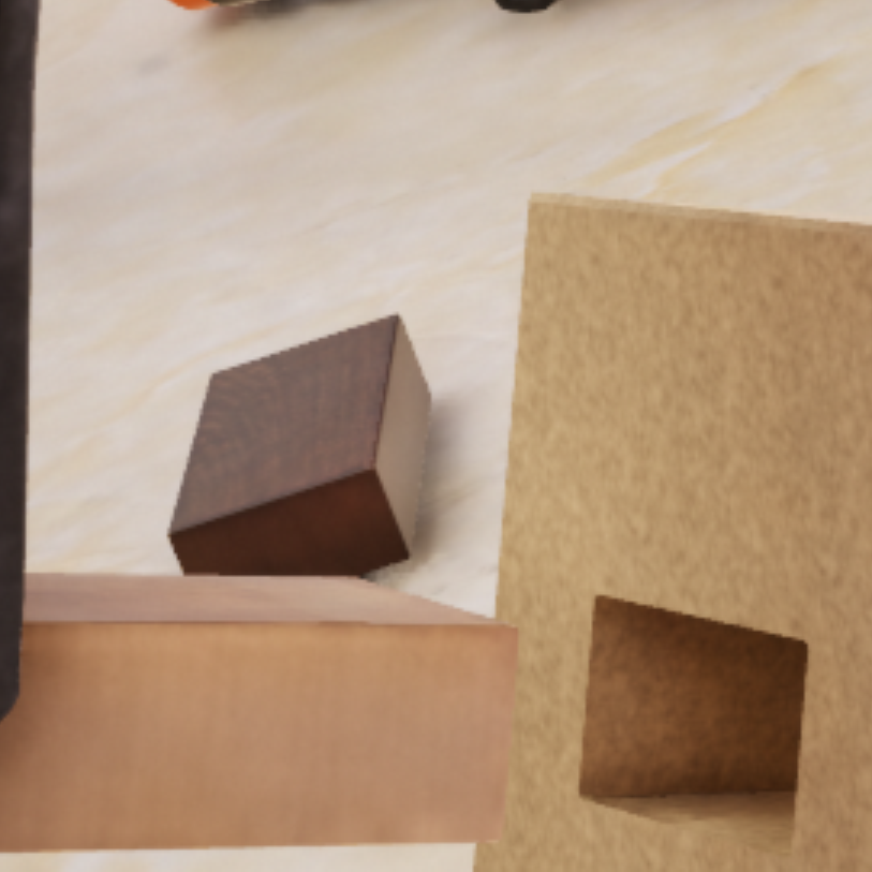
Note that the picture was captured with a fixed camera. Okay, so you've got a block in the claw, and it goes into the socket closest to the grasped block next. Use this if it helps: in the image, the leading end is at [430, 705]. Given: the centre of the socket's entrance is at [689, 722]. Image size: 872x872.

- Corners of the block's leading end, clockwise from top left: [360, 576], [523, 625], [506, 844], [344, 780]
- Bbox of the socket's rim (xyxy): [577, 593, 808, 860]
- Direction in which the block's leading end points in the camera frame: [0.84, 0.07, 0.53]
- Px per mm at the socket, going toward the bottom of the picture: 13.9
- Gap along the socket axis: 22.5 mm
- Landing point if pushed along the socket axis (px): [690, 700]

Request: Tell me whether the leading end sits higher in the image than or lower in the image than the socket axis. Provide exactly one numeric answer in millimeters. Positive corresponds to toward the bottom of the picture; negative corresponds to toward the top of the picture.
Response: -1.5

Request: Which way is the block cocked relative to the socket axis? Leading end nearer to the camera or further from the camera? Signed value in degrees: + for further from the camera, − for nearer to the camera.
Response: -7

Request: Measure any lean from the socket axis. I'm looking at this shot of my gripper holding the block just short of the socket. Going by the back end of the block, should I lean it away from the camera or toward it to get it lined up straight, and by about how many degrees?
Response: Toward the camera, 7°

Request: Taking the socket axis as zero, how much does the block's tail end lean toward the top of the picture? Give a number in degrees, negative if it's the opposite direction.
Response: 1

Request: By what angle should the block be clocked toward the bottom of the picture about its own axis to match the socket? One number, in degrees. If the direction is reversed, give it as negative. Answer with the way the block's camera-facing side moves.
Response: 0
